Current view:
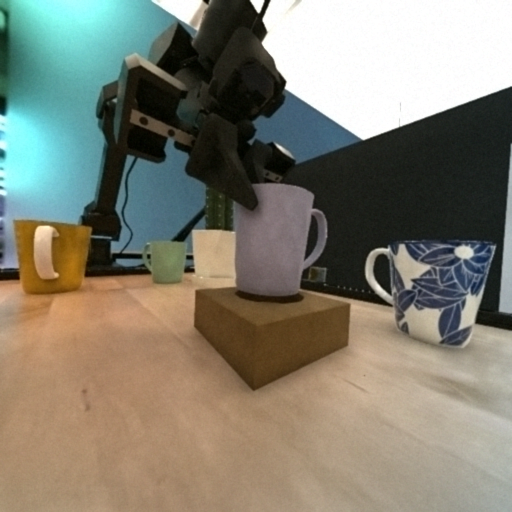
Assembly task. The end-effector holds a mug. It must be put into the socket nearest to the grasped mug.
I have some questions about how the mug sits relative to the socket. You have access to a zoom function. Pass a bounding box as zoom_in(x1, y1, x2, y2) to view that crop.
zoom_in(180, 160, 360, 340)
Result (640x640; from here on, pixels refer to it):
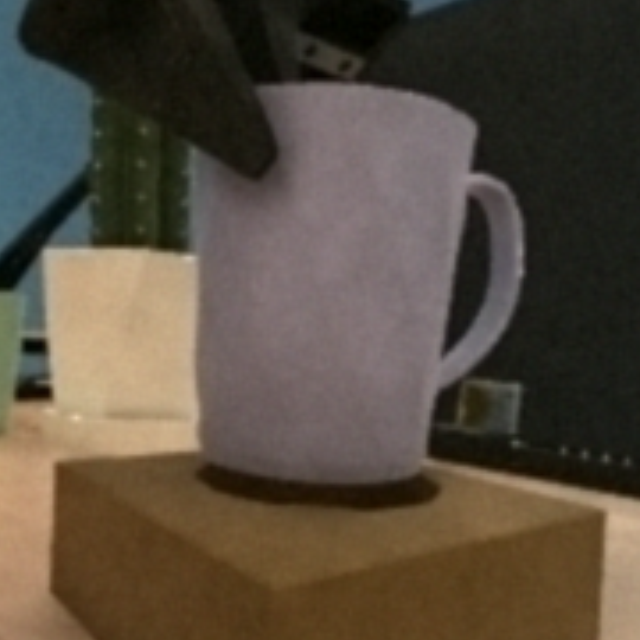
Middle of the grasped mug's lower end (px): (308, 455)
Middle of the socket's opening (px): (317, 477)
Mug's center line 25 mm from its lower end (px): (314, 376)
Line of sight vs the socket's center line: 78°
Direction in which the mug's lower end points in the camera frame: [-0.07, 1.00, 0.03]
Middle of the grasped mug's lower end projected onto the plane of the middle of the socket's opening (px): (307, 472)
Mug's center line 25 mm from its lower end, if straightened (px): (312, 375)
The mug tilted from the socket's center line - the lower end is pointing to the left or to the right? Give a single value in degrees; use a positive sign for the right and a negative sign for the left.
-1
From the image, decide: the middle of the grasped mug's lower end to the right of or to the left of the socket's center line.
Left
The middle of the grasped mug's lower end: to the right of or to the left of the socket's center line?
Left
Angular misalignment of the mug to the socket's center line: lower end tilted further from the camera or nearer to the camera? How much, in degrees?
1° further
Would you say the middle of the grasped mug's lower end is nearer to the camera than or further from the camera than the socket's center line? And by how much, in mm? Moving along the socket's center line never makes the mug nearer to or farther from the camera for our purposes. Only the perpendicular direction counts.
Hard to tell from this view: probably between 3.0 mm further and 23.0 mm further. I'd look again from closer, or from another side.
